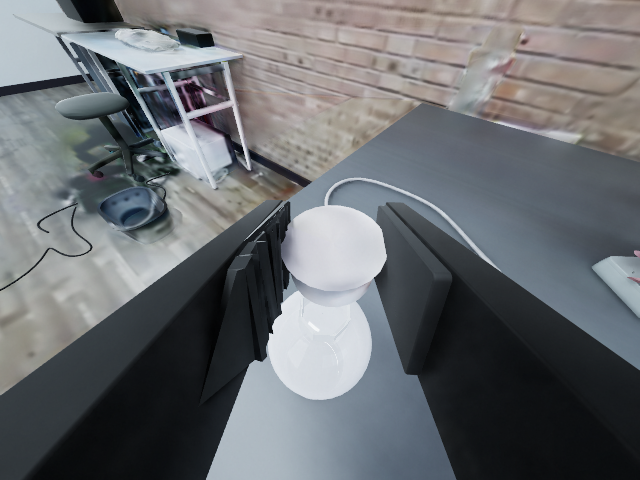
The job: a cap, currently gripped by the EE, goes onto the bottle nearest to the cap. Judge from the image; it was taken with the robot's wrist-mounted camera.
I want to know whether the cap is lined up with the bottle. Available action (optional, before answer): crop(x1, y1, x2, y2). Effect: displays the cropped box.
crop(250, 220, 410, 380)
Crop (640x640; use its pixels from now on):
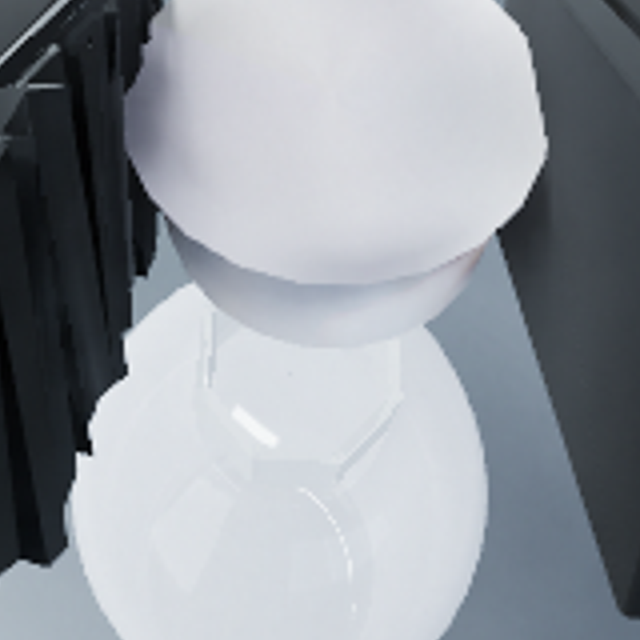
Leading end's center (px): (327, 189)
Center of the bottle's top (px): (299, 352)
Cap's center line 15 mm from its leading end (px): (332, 96)
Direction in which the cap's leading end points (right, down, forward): [0.02, 0.62, 0.79]
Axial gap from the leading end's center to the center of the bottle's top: 30 mm
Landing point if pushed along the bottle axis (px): (305, 309)
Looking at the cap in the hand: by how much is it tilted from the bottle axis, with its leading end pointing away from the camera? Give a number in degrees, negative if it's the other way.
+1
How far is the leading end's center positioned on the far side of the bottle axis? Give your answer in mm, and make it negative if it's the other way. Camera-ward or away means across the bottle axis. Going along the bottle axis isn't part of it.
+5
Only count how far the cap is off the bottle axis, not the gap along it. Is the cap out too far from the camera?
Yes
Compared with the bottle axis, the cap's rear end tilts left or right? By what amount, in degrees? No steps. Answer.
Left, 3 deg
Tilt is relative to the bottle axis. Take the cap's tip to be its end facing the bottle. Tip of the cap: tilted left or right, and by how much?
Right by 3°
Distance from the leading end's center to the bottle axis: 5 mm
